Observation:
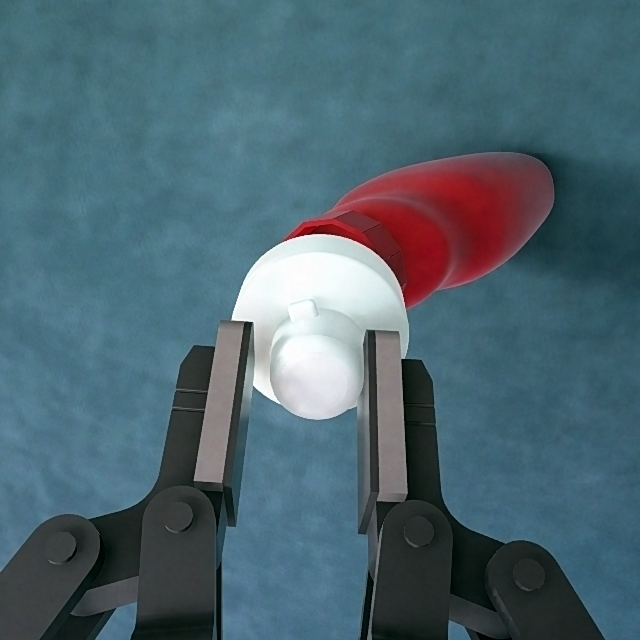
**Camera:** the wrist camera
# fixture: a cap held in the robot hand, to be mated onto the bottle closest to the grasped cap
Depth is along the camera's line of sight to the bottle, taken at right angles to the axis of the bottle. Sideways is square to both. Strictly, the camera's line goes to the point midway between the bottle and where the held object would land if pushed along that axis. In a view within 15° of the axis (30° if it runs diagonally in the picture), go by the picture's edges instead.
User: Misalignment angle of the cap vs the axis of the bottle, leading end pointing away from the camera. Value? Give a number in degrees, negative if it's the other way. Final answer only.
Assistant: 18

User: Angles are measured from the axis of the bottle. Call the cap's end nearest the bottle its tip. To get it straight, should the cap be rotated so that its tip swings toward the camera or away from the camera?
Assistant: Toward the camera

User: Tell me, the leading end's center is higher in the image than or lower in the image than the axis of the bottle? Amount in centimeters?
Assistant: 0.57 cm lower

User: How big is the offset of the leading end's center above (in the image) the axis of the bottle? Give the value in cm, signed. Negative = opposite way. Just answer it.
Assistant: -0.57

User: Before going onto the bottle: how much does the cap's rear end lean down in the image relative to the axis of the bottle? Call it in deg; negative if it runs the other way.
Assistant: 19

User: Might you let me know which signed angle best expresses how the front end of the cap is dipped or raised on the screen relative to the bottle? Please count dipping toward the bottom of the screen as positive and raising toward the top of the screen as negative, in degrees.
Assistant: -19°

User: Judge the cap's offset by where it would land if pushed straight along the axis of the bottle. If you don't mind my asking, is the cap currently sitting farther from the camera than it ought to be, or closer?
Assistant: closer

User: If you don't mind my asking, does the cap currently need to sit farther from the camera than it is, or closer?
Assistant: farther

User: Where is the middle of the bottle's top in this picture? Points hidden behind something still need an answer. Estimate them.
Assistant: (329, 282)

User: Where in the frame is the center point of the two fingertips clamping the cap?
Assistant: (306, 374)

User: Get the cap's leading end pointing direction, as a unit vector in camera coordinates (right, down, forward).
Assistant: [0.03, -0.42, 0.91]

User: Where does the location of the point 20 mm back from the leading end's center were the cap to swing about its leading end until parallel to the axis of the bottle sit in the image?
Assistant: (281, 339)

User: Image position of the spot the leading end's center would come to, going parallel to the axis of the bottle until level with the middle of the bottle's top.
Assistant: (355, 290)
